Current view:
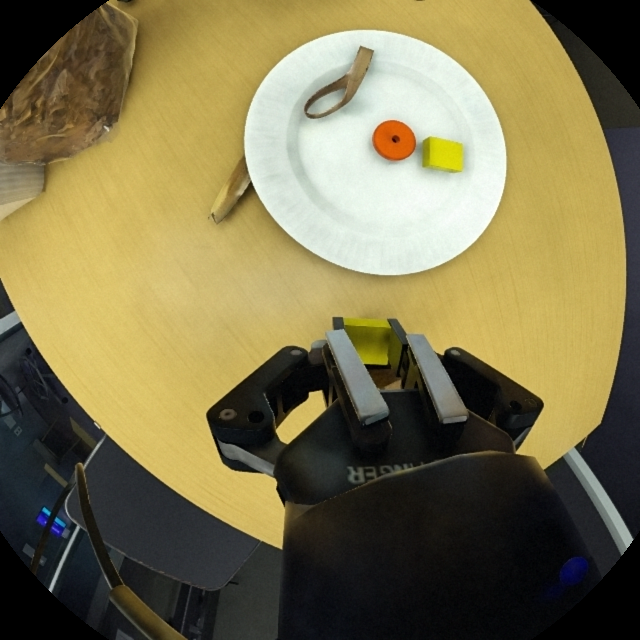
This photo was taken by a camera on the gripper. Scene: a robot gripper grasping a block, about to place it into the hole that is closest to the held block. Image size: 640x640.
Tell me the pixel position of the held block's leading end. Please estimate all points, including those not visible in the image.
[362, 359]
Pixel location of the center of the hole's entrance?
[372, 363]
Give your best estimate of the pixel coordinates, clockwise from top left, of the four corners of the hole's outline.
[347, 358], [392, 358], [397, 368], [349, 369]
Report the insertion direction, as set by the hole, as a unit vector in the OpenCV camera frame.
[-0.01, 0.91, 0.40]
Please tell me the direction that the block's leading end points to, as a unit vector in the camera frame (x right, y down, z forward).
[-0.02, 0.92, 0.39]
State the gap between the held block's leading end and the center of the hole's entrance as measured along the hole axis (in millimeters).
5 mm
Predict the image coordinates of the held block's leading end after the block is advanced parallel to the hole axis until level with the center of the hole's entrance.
[362, 366]
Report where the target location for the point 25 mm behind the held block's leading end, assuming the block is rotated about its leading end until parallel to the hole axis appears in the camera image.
[366, 325]
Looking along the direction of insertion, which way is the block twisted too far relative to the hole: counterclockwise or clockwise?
clockwise
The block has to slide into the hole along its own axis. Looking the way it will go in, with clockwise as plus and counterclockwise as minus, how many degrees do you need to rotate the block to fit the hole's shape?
-6°
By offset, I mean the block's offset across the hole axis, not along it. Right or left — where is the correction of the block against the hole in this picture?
Right
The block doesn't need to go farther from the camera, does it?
Yes, it does.
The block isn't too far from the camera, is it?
No, it isn't.
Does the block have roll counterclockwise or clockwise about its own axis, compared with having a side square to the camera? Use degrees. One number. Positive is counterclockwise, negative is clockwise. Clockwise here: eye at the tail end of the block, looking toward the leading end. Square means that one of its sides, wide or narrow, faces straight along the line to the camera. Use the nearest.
6
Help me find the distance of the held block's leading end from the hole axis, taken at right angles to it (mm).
8 mm
